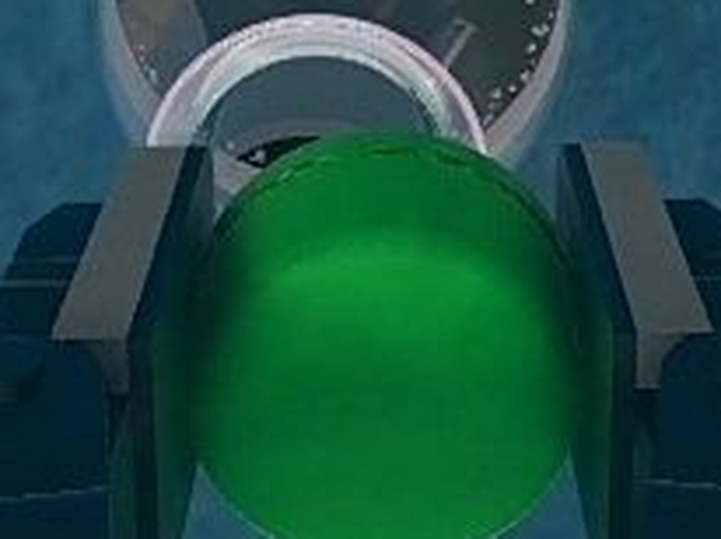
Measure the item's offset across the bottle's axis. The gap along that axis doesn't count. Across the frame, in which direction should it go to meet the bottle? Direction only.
left

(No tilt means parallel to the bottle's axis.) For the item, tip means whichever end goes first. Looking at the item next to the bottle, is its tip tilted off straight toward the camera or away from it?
Its tip is tilted off toward the camera.
